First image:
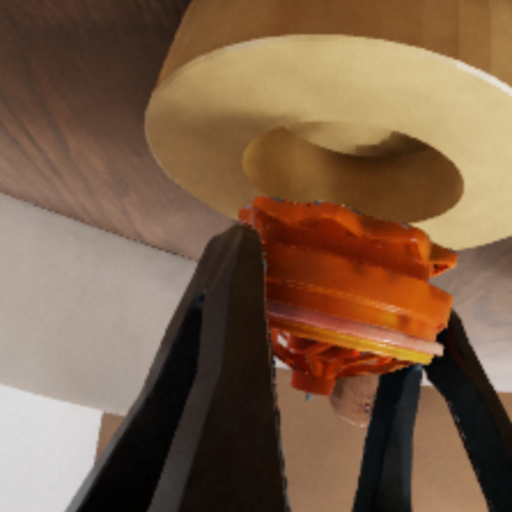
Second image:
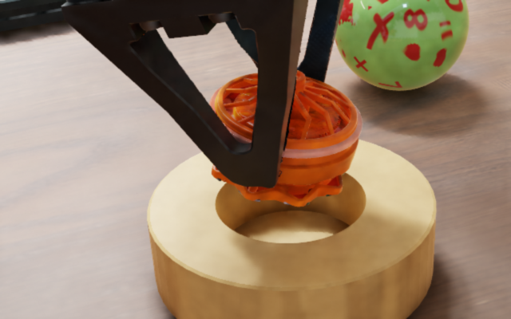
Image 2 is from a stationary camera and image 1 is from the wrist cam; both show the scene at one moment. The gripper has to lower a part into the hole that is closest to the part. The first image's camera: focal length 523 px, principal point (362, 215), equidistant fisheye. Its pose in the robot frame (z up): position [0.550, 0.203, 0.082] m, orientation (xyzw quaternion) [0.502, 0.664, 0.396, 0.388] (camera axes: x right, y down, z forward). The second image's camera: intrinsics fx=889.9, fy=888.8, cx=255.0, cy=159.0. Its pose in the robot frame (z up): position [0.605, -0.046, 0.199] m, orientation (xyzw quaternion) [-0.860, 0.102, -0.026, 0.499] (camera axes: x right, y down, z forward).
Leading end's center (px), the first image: (347, 234)
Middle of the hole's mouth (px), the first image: (352, 182)
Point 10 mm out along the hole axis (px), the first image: (346, 221)
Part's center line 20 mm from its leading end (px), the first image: (326, 321)
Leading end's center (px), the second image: (277, 165)
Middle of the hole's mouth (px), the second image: (290, 199)
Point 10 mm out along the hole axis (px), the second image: (289, 175)
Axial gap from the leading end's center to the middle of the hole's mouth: 14.7 mm
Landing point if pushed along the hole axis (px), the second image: (279, 200)
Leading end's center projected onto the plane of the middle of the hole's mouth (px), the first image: (355, 176)
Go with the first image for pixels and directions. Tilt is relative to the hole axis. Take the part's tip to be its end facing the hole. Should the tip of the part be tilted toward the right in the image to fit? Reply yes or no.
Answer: no
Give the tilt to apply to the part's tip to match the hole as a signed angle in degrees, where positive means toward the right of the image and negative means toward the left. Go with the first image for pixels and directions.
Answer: -5.6°
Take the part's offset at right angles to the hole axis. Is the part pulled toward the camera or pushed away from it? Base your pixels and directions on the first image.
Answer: pulled
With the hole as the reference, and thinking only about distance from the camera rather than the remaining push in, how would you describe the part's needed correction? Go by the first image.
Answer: Further from the camera
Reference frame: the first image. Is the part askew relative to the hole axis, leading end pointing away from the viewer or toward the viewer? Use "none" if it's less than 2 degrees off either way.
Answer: Toward
